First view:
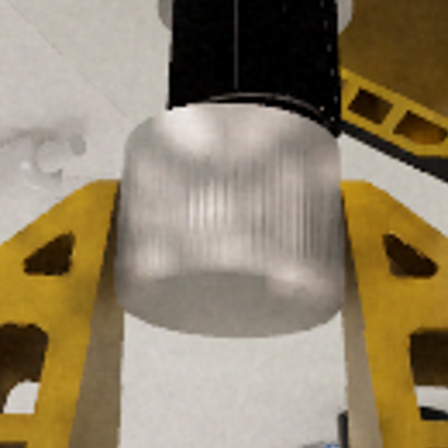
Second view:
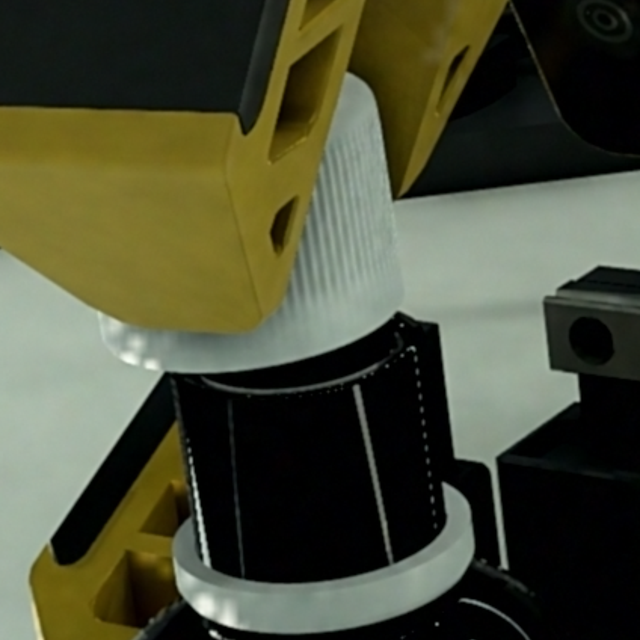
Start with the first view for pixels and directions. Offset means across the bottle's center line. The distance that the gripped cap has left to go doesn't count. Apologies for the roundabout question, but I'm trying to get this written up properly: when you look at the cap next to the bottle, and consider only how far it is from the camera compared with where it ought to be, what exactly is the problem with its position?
It's too close to the camera

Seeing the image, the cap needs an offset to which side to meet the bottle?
The right

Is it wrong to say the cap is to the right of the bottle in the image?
Yes

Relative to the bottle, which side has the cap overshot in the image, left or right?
Left
